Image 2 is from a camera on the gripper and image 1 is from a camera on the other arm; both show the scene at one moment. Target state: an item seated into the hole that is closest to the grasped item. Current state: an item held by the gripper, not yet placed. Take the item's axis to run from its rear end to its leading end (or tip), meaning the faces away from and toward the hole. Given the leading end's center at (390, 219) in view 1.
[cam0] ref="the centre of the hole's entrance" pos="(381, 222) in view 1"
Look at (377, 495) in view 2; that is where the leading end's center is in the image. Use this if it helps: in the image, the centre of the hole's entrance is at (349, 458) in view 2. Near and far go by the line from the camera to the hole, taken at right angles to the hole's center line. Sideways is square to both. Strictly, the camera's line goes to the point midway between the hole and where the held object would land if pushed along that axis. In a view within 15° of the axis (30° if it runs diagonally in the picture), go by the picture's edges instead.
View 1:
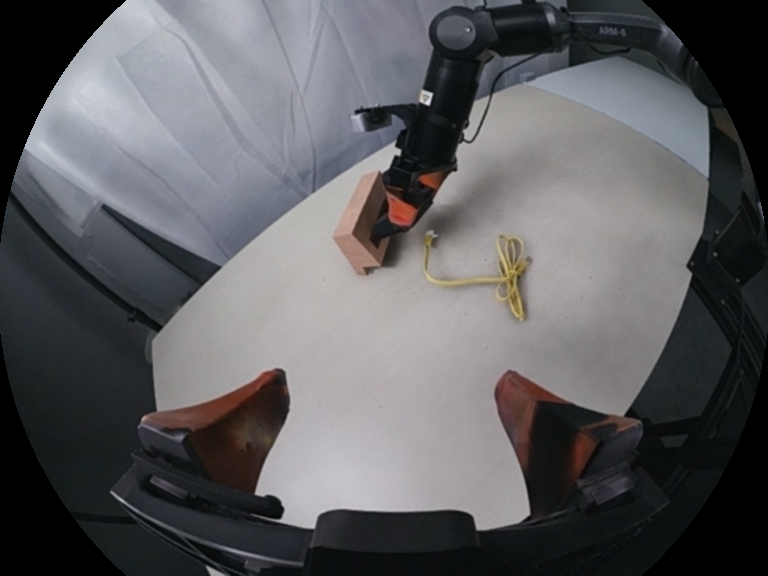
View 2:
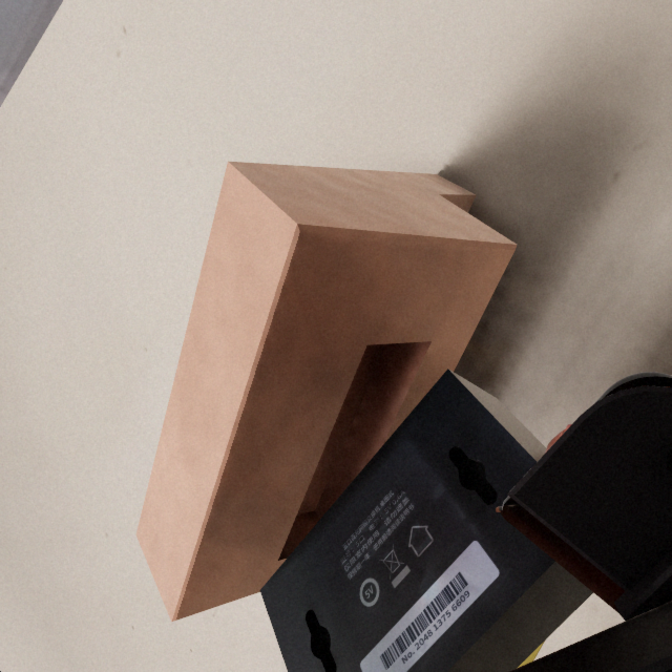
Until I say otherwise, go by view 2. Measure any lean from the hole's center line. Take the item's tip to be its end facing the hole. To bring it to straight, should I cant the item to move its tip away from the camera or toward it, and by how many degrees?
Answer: Tip toward the camera, 10°
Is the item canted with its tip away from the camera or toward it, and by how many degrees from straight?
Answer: Tip away from the camera, 10°
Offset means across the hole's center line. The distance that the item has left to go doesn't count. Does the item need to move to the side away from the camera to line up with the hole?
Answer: Yes
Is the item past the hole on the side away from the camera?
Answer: No
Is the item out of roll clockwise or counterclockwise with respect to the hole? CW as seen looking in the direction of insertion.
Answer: clockwise
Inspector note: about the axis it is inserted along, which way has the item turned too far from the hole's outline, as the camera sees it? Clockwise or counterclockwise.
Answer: clockwise
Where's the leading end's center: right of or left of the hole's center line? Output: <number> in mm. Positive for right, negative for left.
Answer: -0.4
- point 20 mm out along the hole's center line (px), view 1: (393, 220)
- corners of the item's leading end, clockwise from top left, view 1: (372, 225), (398, 201), (405, 214), (381, 239)
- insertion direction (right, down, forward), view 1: [-0.83, 0.02, 0.56]
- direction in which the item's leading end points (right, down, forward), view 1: [-0.73, 0.16, 0.67]
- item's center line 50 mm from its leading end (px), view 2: (478, 661)
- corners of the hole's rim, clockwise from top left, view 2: (367, 345), (431, 341), (336, 542), (277, 561)
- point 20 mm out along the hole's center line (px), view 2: (388, 507)
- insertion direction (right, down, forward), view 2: [-0.53, -0.56, 0.64]
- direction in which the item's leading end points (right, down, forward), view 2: [-0.38, -0.51, 0.77]
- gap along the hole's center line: 15.9 mm
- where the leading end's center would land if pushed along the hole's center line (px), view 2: (346, 456)
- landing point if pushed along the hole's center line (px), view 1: (381, 220)
